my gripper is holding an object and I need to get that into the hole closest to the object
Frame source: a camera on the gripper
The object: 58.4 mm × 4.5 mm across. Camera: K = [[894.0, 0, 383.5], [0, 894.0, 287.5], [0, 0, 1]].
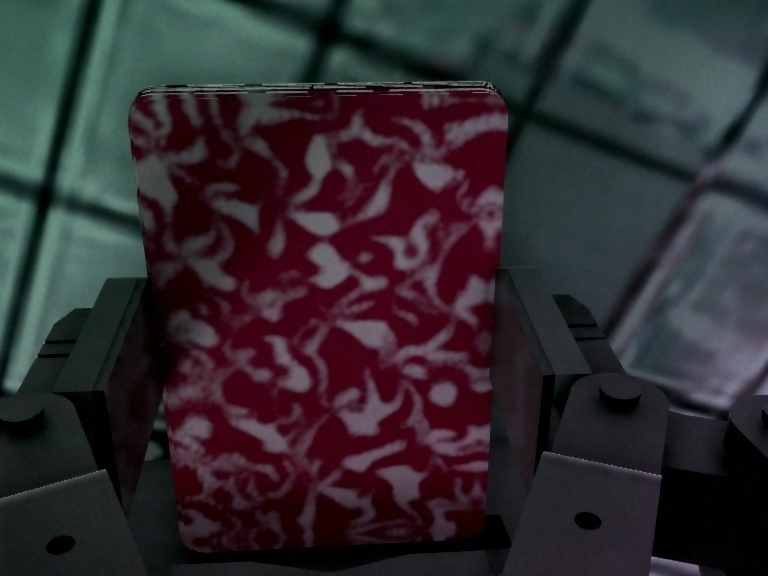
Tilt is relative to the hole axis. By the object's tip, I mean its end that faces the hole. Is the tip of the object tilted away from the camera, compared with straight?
No

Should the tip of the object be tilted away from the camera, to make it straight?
Yes

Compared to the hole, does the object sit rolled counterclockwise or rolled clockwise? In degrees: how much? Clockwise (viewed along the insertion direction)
clockwise, 1.1°

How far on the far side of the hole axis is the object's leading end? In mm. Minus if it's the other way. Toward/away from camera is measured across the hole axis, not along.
0

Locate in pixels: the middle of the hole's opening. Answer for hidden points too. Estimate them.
(350, 540)

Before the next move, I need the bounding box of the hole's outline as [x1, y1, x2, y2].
[185, 514, 513, 568]

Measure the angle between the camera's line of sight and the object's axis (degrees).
48.4°

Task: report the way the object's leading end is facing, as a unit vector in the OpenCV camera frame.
[0.00, 0.90, 0.44]

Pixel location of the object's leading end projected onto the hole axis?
(350, 537)

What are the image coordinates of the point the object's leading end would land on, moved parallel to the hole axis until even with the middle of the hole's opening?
(333, 542)
